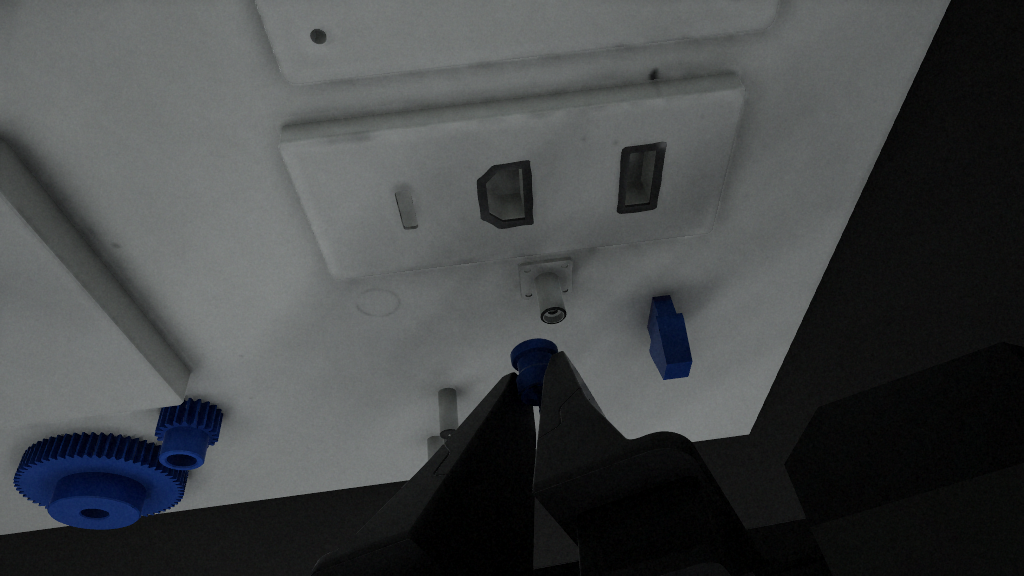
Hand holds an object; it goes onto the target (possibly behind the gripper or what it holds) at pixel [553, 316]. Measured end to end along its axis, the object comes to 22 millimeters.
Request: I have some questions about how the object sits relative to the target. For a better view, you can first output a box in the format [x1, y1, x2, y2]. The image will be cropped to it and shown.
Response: [470, 300, 600, 430]
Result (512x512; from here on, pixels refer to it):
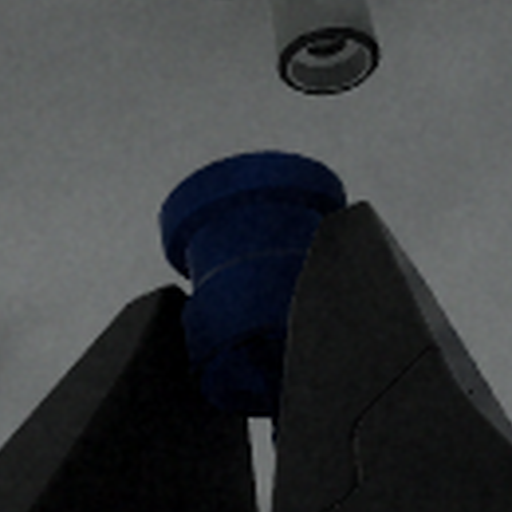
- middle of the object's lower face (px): (250, 203)
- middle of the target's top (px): (329, 65)
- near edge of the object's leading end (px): (239, 150)
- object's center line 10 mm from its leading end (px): (272, 314)
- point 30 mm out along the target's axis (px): (393, 385)
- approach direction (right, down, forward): [-0.11, -0.75, 0.65]
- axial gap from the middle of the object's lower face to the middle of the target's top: 14.5 mm
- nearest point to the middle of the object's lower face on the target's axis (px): (358, 211)
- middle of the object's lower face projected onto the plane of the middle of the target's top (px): (226, 55)
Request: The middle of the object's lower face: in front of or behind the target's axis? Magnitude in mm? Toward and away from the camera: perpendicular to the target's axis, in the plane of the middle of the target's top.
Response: 3.7 mm in front
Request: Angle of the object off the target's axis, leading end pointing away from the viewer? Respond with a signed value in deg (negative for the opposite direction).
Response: -1
